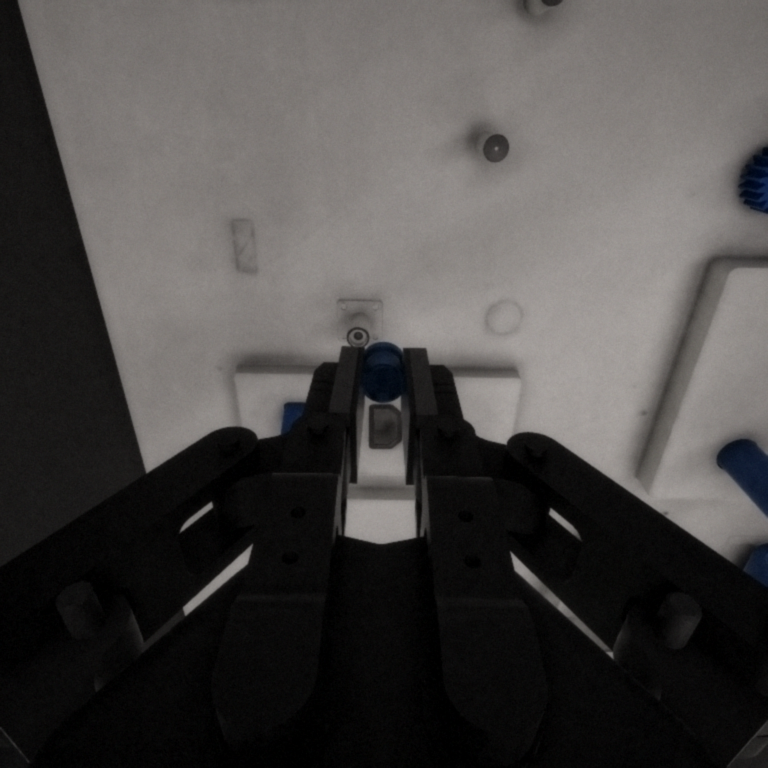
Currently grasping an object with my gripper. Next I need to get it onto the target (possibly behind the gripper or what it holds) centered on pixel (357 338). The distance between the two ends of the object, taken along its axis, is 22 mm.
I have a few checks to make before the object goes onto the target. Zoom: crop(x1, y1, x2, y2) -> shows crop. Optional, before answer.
crop(320, 290, 480, 450)
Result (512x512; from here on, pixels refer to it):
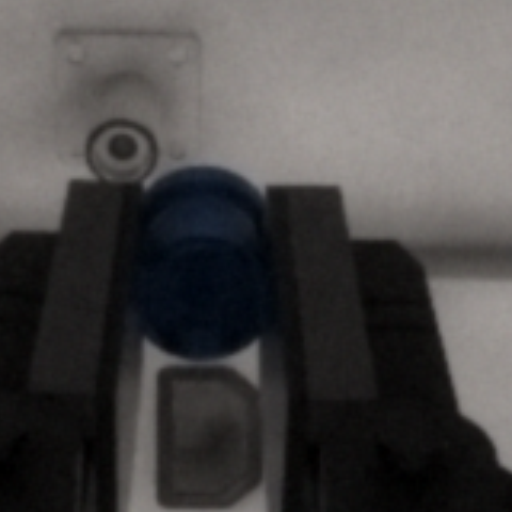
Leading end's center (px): (202, 228)
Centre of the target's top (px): (121, 155)
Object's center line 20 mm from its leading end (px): (200, 329)
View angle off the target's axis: 25°
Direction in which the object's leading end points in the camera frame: [0.00, -0.49, 0.87]
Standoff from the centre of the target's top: 24.6 mm
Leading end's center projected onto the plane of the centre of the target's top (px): (202, 130)

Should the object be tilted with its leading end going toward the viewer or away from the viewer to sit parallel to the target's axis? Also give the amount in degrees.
0°

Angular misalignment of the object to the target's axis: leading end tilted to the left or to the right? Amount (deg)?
0°

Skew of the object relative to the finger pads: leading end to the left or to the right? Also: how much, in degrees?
0°

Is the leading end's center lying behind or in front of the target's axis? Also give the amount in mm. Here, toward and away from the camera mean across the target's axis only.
In front, 3.7 mm

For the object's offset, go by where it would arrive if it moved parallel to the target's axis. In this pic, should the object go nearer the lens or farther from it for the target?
Farther

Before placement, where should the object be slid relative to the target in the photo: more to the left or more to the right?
It should be slid more to the left.

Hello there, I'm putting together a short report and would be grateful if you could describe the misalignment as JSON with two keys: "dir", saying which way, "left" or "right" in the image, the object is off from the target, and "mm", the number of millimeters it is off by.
{"dir": "right", "mm": 9.1}
